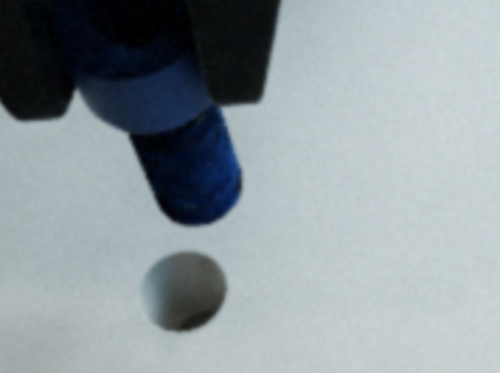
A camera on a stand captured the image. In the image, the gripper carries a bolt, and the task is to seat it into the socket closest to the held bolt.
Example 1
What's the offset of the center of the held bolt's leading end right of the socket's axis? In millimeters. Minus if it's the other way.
+5.7

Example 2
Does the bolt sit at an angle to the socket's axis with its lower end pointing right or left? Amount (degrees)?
left, 1 degree

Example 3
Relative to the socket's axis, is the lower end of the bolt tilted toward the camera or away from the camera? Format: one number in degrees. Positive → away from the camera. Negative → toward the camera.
+2
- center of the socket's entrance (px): (181, 291)
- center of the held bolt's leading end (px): (200, 190)
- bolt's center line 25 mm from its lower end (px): (143, 36)
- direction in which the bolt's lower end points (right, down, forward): [0.26, 0.40, 0.88]
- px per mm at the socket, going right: 9.8
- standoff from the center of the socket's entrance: 17.1 mm
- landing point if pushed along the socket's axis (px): (235, 273)
